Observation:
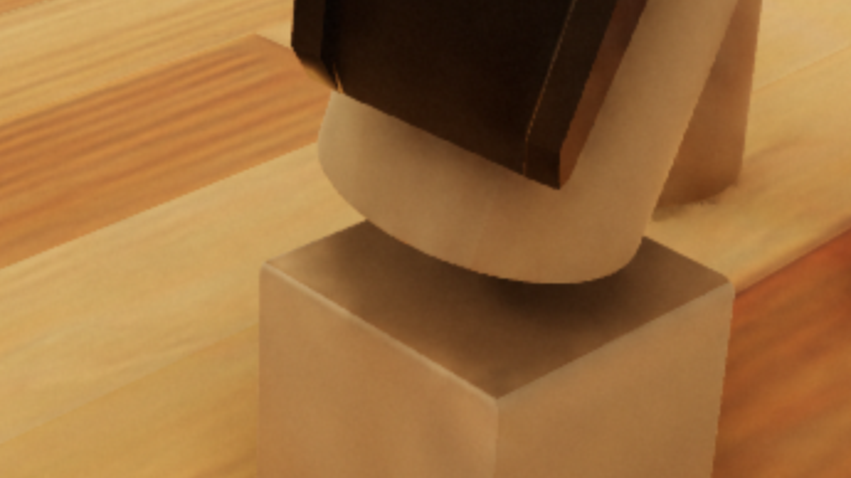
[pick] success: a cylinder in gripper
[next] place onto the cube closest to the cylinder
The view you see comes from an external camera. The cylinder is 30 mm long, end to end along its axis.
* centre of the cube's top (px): (497, 267)
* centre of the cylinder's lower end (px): (478, 189)
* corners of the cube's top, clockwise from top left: (253, 257), (496, 158), (741, 277), (497, 401)
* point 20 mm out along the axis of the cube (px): (511, 55)
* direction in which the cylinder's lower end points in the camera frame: [-0.28, 0.85, 0.44]
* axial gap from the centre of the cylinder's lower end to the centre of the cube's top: 6.5 mm
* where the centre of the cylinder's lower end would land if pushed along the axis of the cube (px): (474, 255)
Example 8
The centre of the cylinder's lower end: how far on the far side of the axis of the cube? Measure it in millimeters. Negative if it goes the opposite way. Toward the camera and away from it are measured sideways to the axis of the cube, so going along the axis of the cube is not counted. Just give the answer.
1.8
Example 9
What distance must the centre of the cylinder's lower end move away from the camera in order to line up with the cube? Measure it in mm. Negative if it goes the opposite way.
-1.8
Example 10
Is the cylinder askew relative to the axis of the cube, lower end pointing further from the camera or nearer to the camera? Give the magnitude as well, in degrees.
0.0°
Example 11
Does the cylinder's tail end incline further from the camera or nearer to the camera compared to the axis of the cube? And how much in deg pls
0.0°
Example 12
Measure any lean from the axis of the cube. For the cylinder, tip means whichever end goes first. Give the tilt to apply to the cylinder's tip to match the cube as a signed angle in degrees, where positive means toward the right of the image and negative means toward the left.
+14.5°
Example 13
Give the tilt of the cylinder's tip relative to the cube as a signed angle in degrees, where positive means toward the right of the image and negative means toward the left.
-14.5°
